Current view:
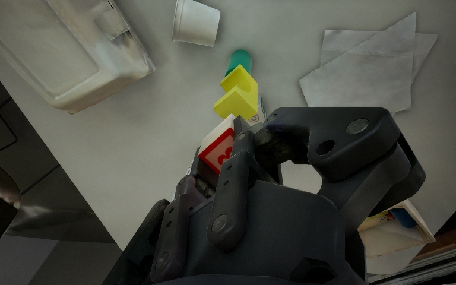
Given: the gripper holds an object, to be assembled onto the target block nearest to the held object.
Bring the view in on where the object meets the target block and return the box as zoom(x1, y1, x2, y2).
zoom(150, 60, 280, 190)
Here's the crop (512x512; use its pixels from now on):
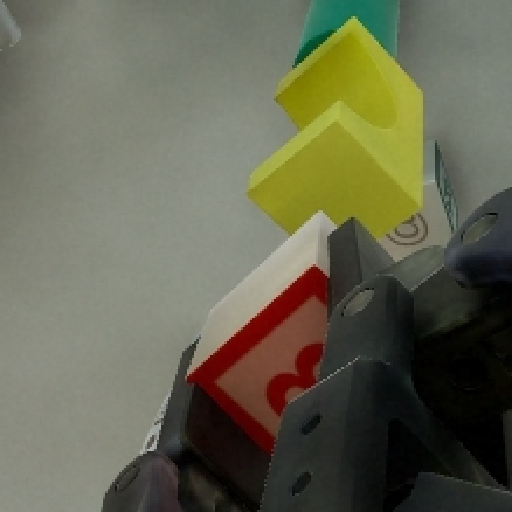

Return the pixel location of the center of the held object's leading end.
[317, 314]

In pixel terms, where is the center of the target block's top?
[333, 201]

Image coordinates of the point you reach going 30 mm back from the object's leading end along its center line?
[311, 385]

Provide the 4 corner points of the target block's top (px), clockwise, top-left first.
[243, 194], [337, 118], [424, 208], [329, 274]

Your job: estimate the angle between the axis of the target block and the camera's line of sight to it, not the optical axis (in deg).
31 degrees

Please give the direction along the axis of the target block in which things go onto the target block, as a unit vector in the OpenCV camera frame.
[0.10, -0.62, 0.77]

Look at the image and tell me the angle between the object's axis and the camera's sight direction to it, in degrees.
23 degrees

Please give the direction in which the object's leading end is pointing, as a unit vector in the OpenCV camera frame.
[0.04, -0.40, 0.92]

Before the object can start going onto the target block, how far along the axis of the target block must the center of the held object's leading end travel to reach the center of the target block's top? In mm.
38.9 mm

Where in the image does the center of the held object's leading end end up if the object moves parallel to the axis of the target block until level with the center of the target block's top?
[333, 208]

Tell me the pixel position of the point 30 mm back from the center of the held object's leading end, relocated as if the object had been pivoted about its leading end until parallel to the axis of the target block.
[301, 424]

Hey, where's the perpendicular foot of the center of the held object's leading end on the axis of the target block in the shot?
[317, 306]

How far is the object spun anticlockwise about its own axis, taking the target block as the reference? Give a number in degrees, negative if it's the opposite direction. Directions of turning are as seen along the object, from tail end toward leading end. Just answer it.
1

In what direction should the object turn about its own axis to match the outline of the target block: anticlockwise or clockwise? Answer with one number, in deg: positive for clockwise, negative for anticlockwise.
1

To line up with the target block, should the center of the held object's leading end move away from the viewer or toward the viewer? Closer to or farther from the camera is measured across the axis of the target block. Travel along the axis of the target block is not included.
toward

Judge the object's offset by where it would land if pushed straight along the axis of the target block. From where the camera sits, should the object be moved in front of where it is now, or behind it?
in front

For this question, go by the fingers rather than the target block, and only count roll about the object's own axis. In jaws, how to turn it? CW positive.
+3°

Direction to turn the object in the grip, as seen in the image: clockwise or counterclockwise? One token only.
clockwise

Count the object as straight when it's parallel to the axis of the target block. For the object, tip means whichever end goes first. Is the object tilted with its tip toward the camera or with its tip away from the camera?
It's tilted 16° with its tip away from the camera.
